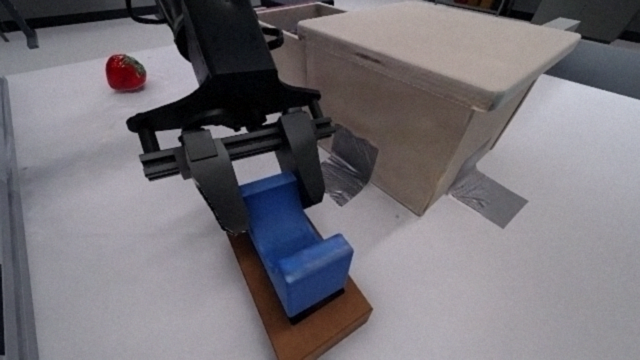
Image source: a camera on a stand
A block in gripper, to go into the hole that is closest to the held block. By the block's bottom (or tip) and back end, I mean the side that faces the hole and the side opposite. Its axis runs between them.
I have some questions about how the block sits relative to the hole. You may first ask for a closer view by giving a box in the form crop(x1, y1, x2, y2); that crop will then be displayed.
crop(170, 150, 380, 360)
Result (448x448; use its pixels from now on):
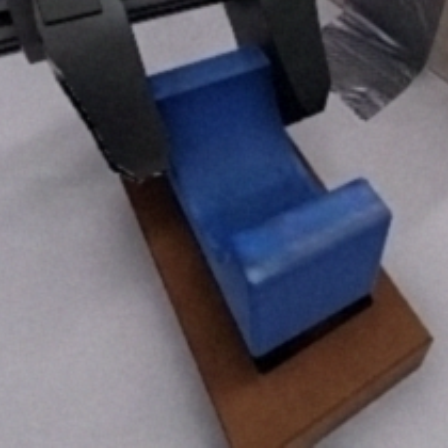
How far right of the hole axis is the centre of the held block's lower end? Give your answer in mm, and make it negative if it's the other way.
-1
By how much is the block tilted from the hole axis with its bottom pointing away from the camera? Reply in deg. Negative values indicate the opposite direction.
-5.0
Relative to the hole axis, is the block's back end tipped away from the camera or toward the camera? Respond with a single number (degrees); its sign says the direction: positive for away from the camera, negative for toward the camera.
+5.0
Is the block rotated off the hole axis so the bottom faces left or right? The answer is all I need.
Left
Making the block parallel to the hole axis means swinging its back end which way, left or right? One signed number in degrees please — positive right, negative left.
-3.2
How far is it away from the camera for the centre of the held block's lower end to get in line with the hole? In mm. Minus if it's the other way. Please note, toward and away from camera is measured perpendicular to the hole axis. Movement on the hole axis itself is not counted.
+2
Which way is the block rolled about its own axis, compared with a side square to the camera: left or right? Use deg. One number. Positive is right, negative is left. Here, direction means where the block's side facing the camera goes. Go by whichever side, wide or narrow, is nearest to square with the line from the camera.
+24.6
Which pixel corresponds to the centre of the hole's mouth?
(259, 231)
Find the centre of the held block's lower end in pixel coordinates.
(255, 217)
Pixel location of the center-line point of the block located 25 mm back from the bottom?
(253, 149)
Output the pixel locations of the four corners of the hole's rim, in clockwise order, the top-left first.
(162, 171), (259, 128), (375, 302), (260, 377)
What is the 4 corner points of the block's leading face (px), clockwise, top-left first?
(156, 156), (256, 119), (375, 291), (253, 363)
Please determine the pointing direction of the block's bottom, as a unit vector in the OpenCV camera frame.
[-0.06, 0.77, 0.63]
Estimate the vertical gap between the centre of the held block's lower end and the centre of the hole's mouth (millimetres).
12 mm
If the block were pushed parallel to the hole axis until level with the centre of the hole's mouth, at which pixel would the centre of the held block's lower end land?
(258, 240)
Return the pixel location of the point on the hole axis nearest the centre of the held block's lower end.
(257, 208)
